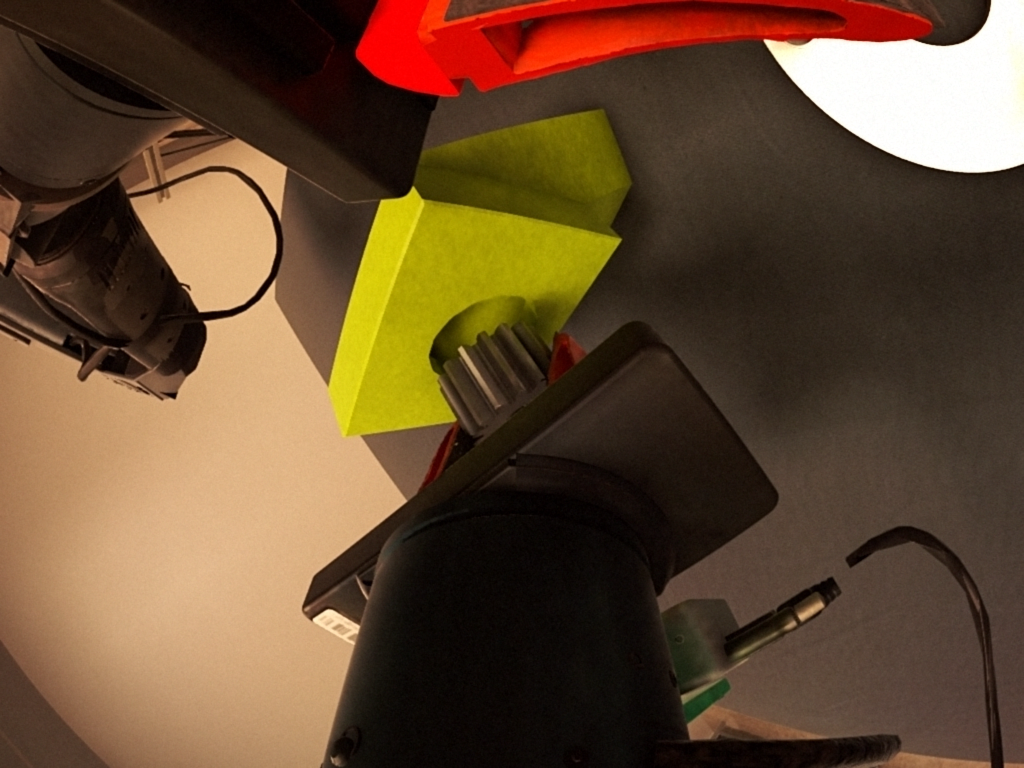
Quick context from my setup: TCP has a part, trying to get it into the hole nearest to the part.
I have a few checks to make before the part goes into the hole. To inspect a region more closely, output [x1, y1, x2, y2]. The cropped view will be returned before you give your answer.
[360, 260, 560, 460]
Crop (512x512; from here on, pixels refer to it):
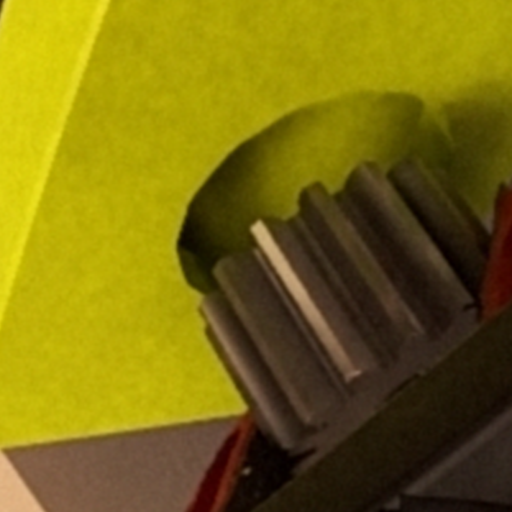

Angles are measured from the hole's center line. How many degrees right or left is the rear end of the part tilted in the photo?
3° right.

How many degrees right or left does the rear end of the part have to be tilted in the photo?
3° left.

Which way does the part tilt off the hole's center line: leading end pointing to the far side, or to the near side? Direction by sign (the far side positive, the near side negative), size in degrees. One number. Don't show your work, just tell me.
-7

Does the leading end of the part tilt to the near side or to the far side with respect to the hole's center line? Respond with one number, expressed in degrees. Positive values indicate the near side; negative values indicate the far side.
7

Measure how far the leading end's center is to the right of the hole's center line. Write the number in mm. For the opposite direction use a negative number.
-2.9

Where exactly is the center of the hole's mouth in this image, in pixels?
[320, 206]

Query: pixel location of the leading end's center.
[325, 254]

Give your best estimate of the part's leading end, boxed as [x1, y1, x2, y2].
[198, 155, 446, 343]

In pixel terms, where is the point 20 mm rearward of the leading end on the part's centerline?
[396, 362]

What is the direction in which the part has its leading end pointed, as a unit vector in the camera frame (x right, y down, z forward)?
[-0.52, -0.77, 0.37]

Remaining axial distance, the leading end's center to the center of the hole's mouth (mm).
8.4 mm

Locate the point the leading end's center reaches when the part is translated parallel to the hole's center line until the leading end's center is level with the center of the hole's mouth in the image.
[302, 214]
